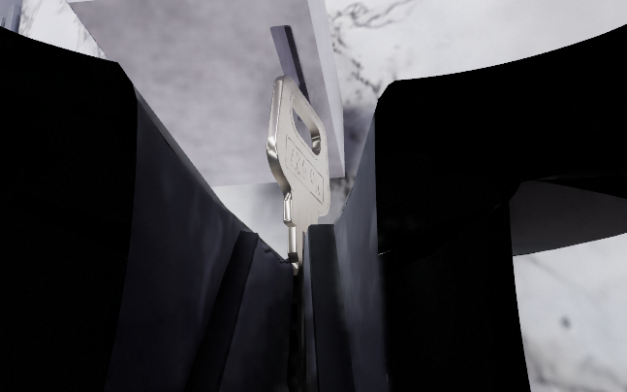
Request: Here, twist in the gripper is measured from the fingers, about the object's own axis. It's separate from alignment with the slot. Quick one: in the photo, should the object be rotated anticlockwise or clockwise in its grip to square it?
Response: It should be rotated clockwise in its grip.
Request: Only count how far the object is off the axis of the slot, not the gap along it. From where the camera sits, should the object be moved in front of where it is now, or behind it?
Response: in front
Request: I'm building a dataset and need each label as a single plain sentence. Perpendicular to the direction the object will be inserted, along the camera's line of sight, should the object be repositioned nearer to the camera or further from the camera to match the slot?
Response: It should be repositioned nearer to the camera.
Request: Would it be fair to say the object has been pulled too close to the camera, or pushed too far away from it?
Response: pushed
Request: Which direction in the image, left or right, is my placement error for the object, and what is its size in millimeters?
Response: Right, 2 mm
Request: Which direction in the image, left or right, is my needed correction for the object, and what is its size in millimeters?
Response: Left, 2 mm
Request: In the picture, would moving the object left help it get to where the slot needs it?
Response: Yes
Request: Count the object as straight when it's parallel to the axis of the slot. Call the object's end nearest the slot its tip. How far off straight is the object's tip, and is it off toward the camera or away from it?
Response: 6°, toward the camera
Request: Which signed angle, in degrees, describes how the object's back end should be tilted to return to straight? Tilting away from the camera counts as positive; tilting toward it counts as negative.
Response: -6°
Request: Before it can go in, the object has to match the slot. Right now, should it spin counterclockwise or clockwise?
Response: clockwise
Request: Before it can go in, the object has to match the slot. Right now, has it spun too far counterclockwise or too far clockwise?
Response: counterclockwise
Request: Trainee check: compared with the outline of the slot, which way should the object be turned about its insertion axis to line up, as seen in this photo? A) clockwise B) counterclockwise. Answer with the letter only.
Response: A
